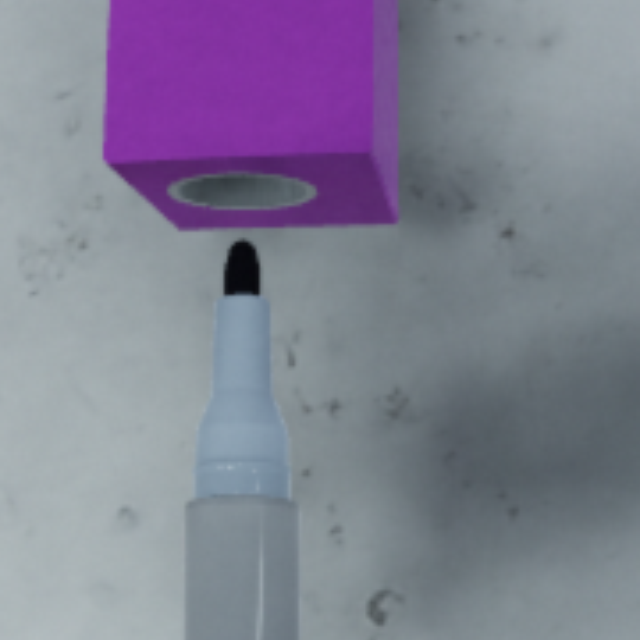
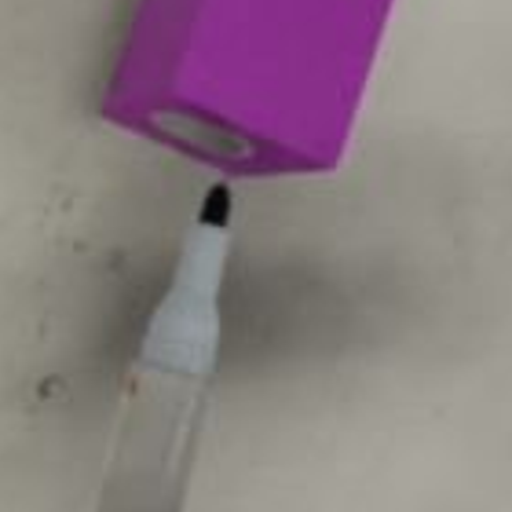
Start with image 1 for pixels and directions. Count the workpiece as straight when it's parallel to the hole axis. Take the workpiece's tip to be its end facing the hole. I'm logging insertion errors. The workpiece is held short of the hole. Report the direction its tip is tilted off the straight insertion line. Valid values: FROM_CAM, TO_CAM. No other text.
FROM_CAM

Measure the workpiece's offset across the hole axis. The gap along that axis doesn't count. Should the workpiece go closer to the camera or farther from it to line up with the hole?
Farther

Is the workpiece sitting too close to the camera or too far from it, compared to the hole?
Too close

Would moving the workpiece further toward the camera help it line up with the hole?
No
